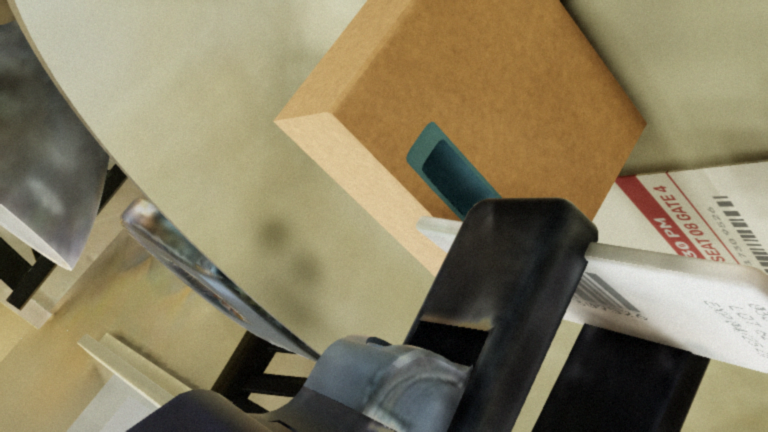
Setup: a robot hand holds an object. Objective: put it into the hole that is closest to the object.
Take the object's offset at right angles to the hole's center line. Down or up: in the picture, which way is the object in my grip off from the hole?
down
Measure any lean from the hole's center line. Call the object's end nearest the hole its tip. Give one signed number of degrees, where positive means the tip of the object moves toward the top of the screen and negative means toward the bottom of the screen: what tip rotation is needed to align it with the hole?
-3
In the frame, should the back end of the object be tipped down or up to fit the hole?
up
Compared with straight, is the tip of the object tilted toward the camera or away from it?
The tip is tilted 2° away from the camera.
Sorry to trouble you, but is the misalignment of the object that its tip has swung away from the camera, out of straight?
Yes
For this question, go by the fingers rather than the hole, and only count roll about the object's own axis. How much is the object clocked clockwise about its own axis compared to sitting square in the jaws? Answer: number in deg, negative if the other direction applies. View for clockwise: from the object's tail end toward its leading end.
-1
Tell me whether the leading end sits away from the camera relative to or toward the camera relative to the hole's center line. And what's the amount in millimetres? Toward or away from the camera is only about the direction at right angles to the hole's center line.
toward, 8.4 mm
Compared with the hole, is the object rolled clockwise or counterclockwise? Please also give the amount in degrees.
counterclockwise, 6°
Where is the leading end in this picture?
(467,262)
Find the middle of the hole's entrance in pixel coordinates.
(485,211)
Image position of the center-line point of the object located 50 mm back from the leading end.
(696,314)
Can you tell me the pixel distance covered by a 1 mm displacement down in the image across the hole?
4.9
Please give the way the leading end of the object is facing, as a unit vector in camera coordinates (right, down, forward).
[-0.52, -0.09, 0.85]
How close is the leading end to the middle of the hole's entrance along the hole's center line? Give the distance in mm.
5.7 mm
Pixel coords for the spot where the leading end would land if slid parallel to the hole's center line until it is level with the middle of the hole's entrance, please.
(448,260)
